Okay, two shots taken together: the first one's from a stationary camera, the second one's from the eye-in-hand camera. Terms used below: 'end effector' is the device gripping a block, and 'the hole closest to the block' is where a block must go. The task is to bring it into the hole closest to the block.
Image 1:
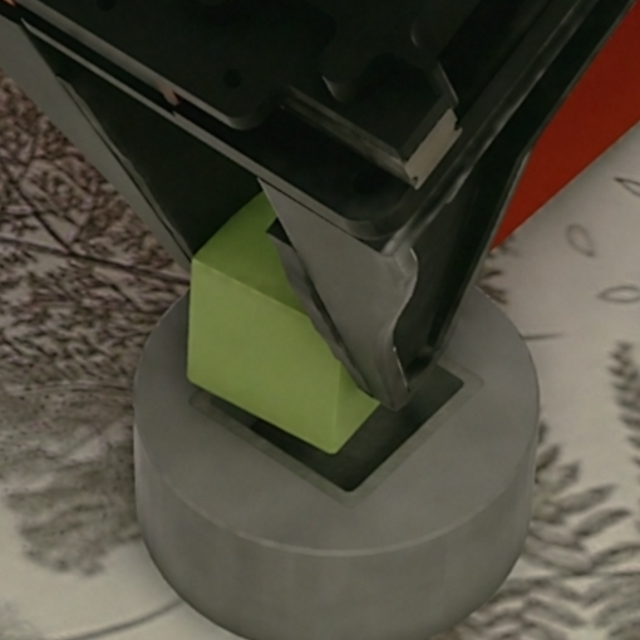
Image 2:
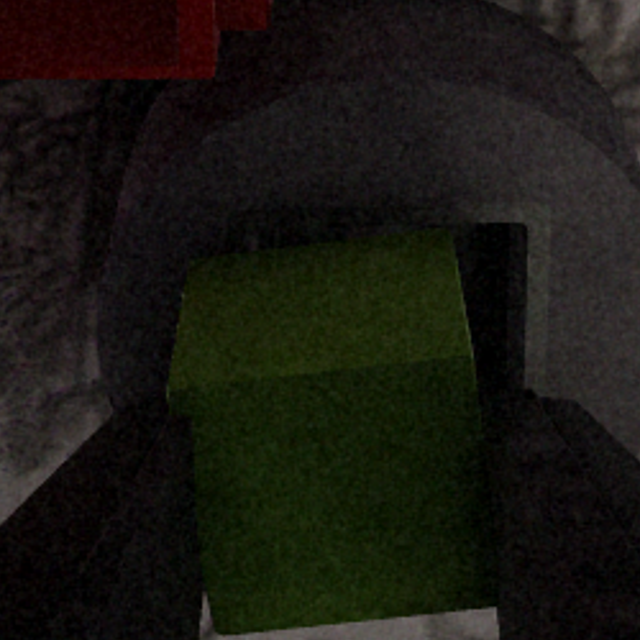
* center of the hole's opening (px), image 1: x=336, y=391
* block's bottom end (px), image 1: x=307, y=366
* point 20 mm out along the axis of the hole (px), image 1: x=339, y=298
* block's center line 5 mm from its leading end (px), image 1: x=309, y=342
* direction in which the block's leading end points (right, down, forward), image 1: [-0.04, 0.66, 0.75]
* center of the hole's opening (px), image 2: x=389, y=344
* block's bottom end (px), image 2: x=335, y=355
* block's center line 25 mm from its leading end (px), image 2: x=338, y=503
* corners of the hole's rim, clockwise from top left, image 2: x=248, y=229, x=528, y=221, x=522, y=452, x=261, y=458
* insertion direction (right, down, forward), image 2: [0.02, -0.42, 0.91]
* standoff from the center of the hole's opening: 2 mm
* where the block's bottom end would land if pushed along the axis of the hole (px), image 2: x=335, y=346
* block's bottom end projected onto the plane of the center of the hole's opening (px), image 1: x=307, y=373
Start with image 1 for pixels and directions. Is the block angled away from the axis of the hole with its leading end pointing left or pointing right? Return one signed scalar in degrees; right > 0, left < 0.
-2
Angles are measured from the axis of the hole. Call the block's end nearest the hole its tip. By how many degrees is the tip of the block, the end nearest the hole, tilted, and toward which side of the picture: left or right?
2° to the left
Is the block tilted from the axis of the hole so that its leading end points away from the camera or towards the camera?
towards
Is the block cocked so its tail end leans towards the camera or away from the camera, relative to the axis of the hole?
away
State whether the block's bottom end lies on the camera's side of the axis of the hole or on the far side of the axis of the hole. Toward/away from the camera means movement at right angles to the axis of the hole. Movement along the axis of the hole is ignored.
far side
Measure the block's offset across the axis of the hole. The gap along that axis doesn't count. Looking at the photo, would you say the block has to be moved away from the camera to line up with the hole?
No
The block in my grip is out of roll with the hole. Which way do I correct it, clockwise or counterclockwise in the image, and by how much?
Clockwise, by 6°.
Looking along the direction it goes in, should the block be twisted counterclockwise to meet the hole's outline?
No.
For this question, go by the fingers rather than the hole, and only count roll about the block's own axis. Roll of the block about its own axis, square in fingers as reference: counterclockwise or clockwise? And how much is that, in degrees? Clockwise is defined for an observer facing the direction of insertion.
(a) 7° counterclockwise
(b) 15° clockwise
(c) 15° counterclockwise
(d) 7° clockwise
a
